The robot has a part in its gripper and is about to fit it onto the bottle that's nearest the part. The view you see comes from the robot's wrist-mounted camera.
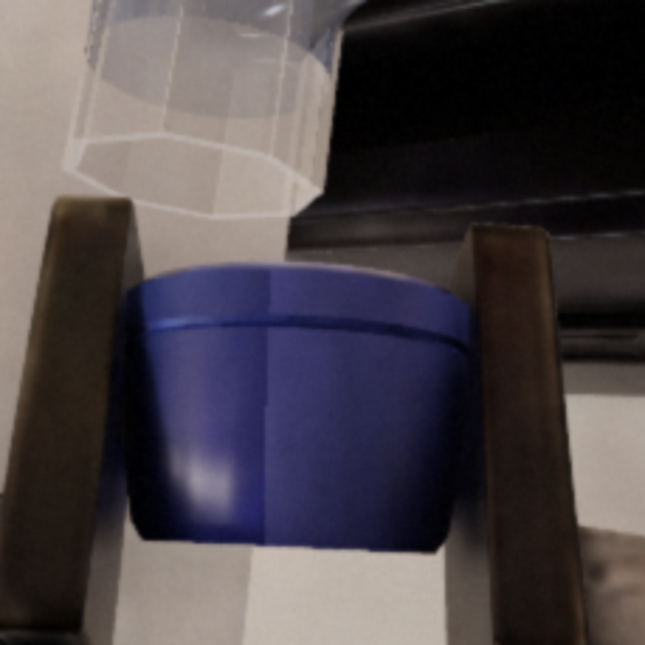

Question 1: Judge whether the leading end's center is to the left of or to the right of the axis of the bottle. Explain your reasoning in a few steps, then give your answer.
Leading end at [296, 298], bottle at [191, 180]
Gap along the axis ≈ 11.0 mm
Pushed straight on, it lands at [310, 186]
Its miss has a component of 119.2 px to the right
Scale that way ≈ 10.34 px/mm
Offset = 119.2 / 10.34 = 11.5 mm
=> right
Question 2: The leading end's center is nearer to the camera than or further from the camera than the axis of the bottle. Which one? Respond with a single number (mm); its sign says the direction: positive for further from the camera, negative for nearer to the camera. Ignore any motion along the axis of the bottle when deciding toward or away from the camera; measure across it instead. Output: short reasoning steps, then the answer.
Leading end at [296, 298], bottle at [191, 180]
Gap along the axis ≈ 11.0 mm
Pushed straight on, it lands at [310, 186]
Its miss has a component of 10.9 px nearer to the camera
Scale that way ≈ 3.11 px/mm
Offset = 10.9 / 3.11 = 3.5 mm
=> -3.5
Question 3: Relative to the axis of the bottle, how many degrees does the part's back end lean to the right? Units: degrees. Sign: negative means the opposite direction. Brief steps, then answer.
Leading end at [296, 298]
20 mm back along its center line: [288, 528]
If it were straight, that would be at [269, 526]
The difference has a component of 19.4 px to the right
At about 11.61 px/mm, that's 19.4 / 11.61 = 1.7 mm
Its back end leans asin(1.7 / 20) = 5° that way, so its leading end points to the left
=> 5
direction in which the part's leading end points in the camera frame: [0.05, -0.94, 0.34]
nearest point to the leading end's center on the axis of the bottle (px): [173, 289]
